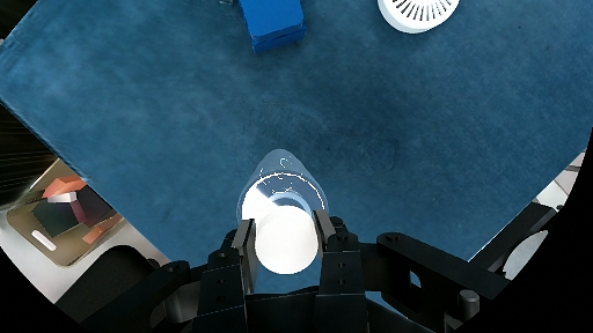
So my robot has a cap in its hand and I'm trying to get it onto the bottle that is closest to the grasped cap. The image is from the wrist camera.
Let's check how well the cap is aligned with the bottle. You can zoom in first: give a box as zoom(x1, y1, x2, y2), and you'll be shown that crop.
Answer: zoom(200, 160, 320, 280)
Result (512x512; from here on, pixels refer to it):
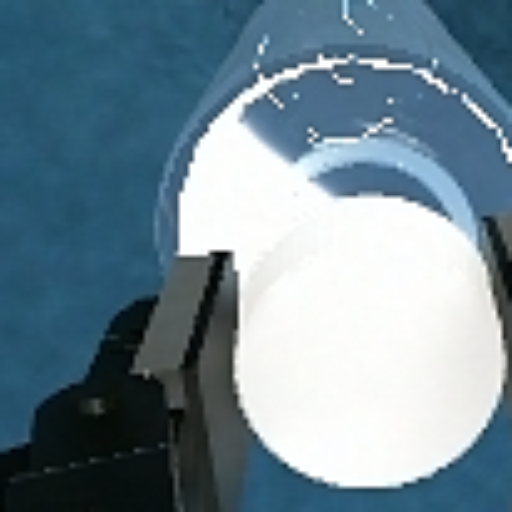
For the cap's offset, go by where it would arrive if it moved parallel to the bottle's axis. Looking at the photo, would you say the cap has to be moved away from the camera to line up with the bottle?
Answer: No
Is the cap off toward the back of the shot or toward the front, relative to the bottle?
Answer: Toward the back
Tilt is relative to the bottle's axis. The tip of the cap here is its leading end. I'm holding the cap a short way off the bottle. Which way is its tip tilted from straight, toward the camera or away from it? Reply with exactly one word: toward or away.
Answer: toward
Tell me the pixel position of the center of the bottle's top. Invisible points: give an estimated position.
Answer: (364, 254)
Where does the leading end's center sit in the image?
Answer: (367, 315)
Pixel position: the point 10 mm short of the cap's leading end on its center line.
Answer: (370, 352)
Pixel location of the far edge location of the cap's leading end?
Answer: (374, 430)
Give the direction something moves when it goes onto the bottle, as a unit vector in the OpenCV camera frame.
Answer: [-0.05, -0.11, 0.99]
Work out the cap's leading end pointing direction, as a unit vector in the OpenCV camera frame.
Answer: [-0.06, -0.23, 0.97]
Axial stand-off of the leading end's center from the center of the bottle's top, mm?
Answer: 16 mm
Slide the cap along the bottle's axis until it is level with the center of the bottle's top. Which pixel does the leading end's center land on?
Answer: (365, 277)
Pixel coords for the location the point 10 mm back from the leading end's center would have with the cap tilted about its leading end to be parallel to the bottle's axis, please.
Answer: (369, 343)
